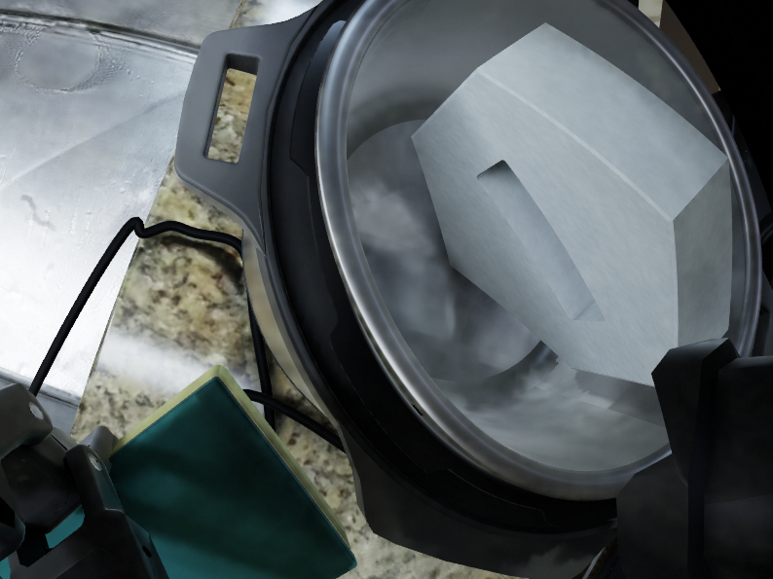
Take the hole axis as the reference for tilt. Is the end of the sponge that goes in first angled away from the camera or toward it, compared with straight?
toward

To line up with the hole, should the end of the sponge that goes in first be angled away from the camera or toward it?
away

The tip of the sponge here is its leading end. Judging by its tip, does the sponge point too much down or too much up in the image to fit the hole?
down

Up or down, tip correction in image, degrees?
Up 4°

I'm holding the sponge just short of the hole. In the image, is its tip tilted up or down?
Down

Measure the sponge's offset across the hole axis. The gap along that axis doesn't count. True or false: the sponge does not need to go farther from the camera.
False

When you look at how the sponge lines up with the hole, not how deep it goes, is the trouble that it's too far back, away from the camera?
No

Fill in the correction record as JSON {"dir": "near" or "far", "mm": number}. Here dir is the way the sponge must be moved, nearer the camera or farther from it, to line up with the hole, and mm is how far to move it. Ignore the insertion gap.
{"dir": "far", "mm": 40.4}
